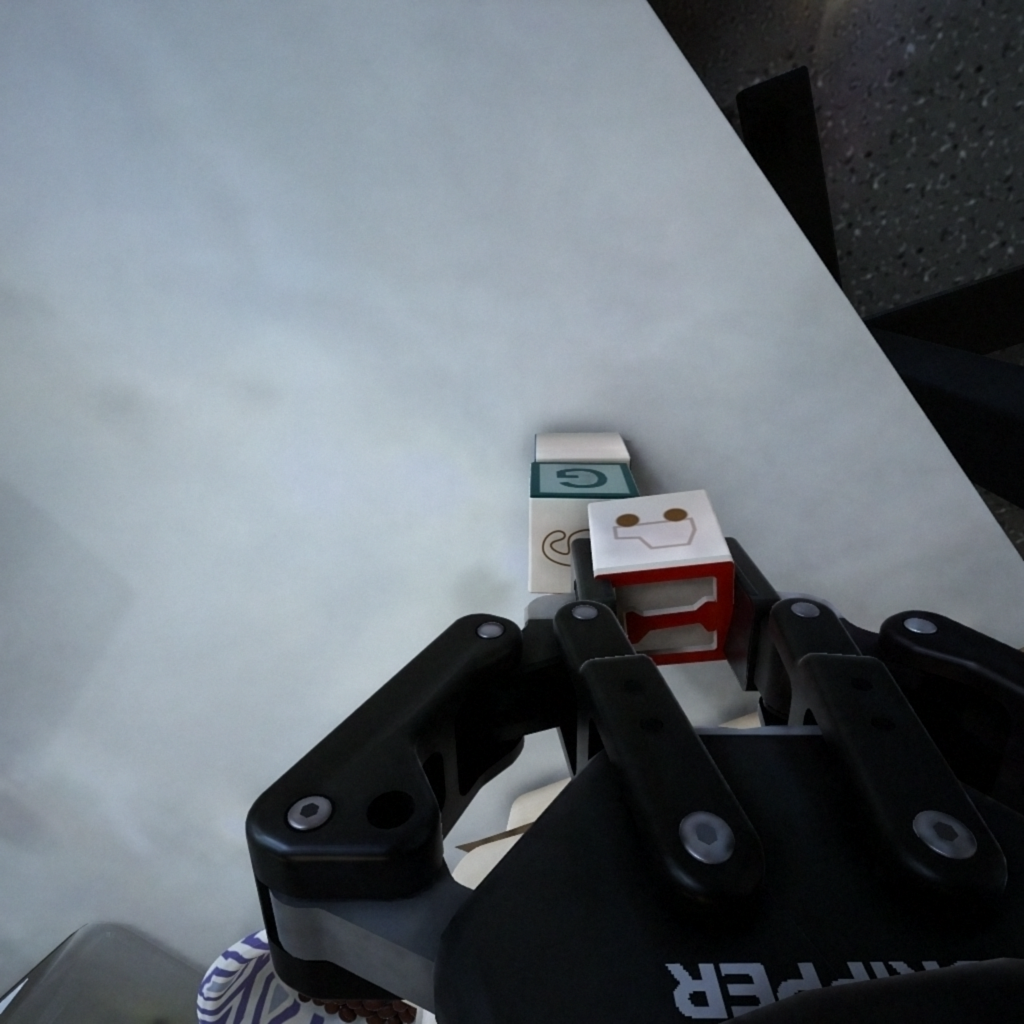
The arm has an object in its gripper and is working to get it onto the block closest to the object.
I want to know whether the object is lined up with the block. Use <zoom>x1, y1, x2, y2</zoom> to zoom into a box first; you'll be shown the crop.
<zoom>470, 360, 940, 830</zoom>
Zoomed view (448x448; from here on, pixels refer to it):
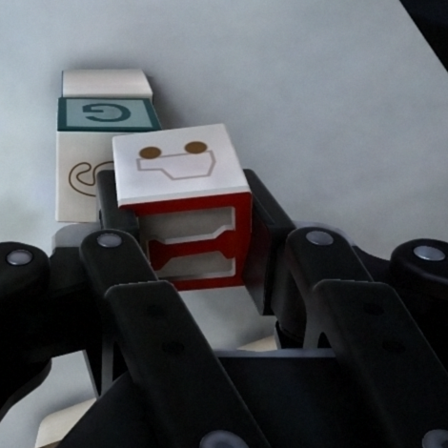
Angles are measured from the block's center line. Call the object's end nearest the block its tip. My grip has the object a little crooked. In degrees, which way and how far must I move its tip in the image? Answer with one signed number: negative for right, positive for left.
3.7°
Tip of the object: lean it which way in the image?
Left
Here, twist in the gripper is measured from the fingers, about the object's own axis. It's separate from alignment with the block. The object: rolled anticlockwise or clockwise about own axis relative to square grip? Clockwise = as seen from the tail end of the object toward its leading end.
Anticlockwise
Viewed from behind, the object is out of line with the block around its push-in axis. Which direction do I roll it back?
Clockwise
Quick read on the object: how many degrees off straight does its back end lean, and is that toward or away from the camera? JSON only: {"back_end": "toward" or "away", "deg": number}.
{"back_end": "away", "deg": 10.3}
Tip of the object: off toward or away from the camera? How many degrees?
Toward, 10.3°
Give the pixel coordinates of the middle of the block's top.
[108, 178]
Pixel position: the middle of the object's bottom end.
[171, 173]
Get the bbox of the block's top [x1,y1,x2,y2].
[55, 129, 164, 225]
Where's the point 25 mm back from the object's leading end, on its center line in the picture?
[184, 233]
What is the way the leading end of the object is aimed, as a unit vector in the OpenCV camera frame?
[0.05, -0.55, 0.83]
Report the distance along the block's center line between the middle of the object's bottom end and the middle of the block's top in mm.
3.6 mm
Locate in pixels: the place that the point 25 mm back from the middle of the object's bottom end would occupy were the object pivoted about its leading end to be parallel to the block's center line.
[187, 217]
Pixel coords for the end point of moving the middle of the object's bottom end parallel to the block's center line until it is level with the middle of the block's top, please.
[169, 167]
